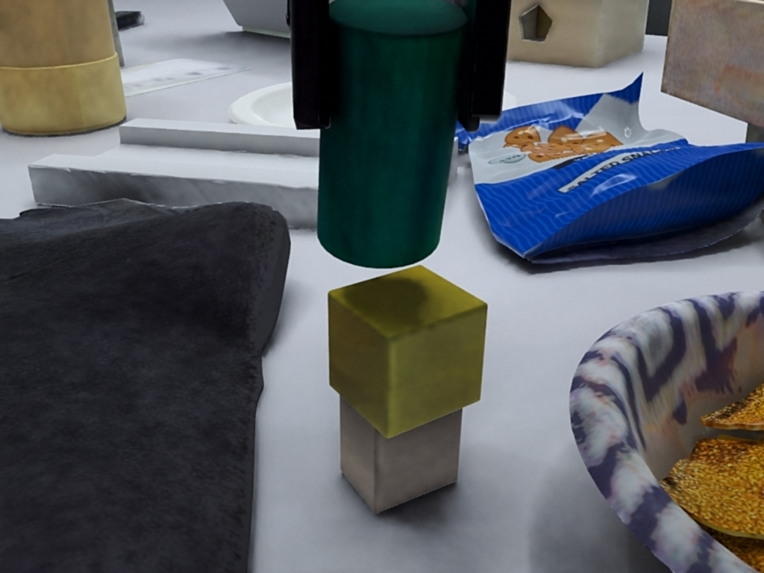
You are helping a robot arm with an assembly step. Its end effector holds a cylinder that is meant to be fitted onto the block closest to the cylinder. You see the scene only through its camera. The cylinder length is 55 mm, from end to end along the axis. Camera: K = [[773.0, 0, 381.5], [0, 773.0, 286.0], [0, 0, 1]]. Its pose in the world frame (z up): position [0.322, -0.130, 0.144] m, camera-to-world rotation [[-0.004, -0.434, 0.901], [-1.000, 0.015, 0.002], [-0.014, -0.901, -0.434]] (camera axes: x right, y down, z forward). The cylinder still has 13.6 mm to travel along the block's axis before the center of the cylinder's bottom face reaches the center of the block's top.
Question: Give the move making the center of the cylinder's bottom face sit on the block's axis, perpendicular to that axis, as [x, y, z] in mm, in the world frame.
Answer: [-6.7, -6.7, 0.0]

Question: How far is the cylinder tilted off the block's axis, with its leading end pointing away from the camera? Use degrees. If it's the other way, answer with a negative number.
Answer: 10

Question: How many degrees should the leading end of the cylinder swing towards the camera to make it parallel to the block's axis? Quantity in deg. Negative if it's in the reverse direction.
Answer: 10

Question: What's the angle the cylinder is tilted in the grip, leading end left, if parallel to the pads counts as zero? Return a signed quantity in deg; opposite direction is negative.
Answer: 1

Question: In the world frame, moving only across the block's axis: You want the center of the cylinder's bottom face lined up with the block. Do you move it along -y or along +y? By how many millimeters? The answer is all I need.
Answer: -y, 6.7 mm

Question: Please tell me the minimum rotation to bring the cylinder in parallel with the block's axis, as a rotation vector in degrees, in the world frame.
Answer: [-4, 10, 0]

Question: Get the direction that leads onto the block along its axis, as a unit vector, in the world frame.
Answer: [0.00, 0.00, -1.00]

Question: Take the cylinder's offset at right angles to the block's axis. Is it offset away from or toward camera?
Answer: Away

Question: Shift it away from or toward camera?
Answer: Toward

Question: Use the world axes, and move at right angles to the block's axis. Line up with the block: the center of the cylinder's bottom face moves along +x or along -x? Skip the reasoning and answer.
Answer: -x

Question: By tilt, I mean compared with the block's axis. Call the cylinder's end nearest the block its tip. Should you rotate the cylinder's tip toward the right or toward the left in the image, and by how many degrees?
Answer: Toward the right, 4°

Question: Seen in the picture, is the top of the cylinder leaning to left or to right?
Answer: right

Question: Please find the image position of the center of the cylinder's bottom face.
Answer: x=378, y=235

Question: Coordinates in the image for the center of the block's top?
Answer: x=406, y=296

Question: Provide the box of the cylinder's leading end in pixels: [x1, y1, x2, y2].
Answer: [317, 205, 439, 270]

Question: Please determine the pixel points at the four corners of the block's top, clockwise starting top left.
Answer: x=326, y=289, x=421, y=262, x=490, y=304, x=387, y=336

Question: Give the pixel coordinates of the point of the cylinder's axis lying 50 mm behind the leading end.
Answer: x=391, y=35

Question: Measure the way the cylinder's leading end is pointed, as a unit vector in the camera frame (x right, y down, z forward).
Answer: [-0.06, 0.81, 0.58]

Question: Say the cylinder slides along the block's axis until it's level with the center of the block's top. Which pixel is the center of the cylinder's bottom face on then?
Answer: x=379, y=285
